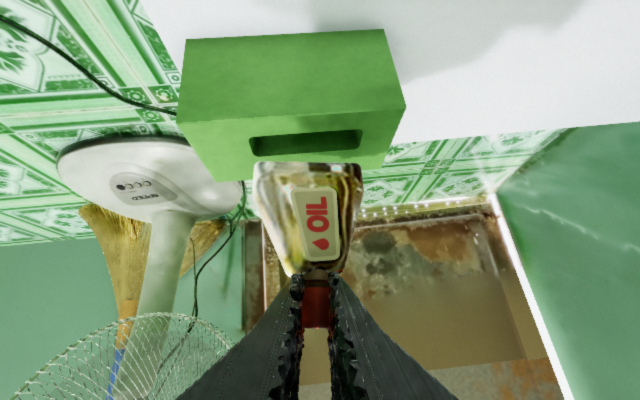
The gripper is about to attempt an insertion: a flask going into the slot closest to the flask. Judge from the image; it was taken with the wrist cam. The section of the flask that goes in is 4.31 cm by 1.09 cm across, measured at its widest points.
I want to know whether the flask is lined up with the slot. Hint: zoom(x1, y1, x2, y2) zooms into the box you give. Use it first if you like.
zoom(150, 80, 460, 390)
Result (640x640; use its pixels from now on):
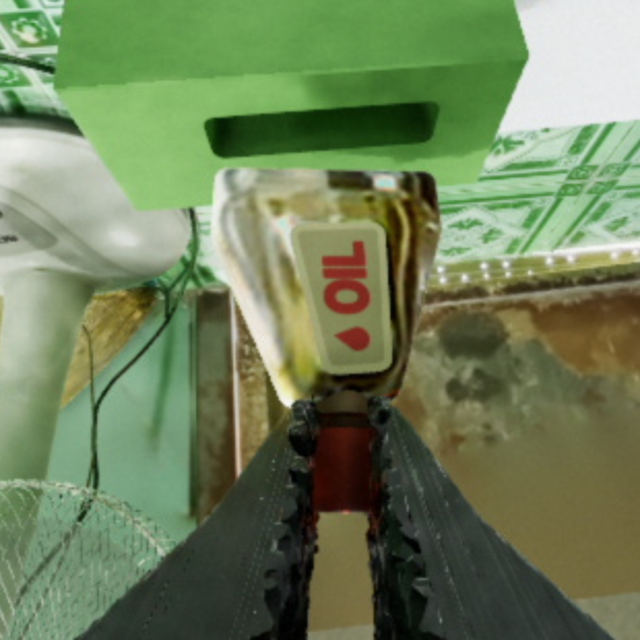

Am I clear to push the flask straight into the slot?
No. Roll the flask 9° counterclockwise, as seen from its tail end. Then slide it straight in.

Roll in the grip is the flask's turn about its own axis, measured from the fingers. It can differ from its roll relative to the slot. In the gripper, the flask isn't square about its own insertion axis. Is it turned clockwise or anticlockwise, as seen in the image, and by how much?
clockwise, 9°
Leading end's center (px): [325, 179]
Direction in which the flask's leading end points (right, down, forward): [-0.09, -0.91, 0.41]
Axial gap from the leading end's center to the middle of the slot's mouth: 11 mm
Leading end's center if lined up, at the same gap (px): [328, 178]
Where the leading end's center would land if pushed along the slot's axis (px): [321, 132]
